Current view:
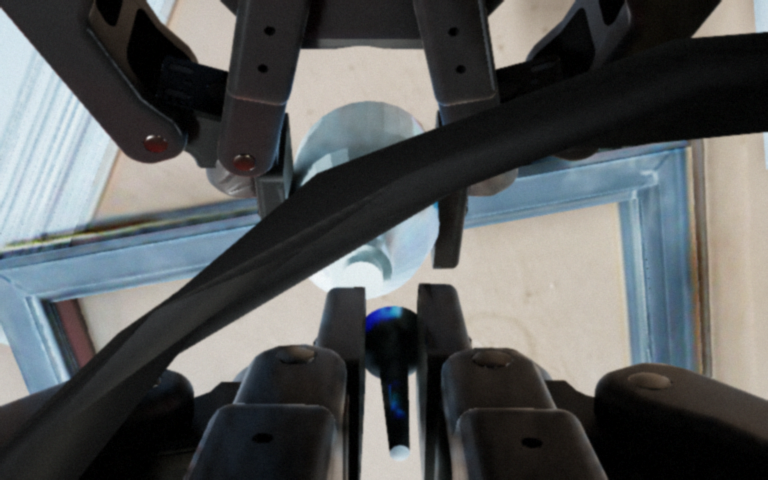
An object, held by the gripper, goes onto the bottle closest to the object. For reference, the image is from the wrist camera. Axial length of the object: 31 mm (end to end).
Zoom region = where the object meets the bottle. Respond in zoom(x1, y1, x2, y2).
zoom(190, 150, 520, 480)
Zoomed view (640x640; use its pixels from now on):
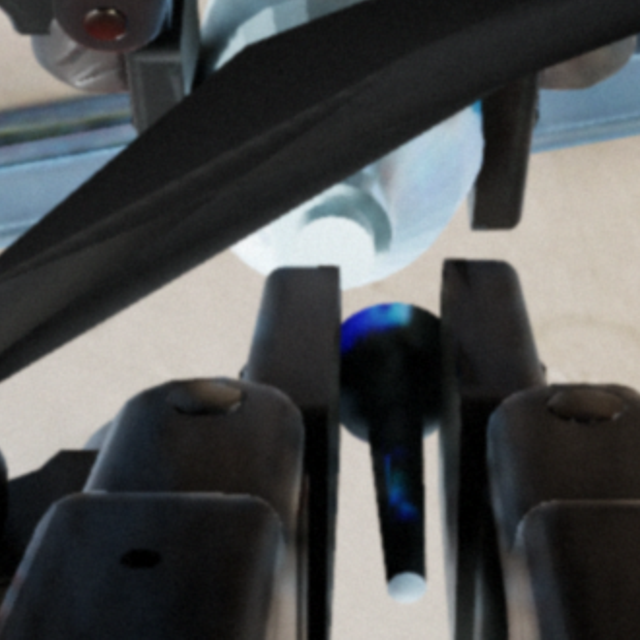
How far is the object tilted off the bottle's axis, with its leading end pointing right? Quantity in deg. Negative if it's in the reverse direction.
-0.6
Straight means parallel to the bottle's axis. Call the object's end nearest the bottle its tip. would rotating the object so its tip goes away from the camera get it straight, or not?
yes
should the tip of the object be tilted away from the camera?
yes
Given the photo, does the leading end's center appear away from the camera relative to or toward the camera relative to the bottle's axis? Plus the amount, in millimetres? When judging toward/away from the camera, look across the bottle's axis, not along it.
1.9 mm toward
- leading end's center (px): [390, 362]
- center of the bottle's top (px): [333, 254]
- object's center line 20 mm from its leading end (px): [402, 500]
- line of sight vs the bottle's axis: 25.7 deg
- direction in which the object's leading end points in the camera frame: [-0.04, -0.47, 0.88]
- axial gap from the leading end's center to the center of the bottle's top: 27.2 mm
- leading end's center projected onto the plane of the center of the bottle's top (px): [382, 237]
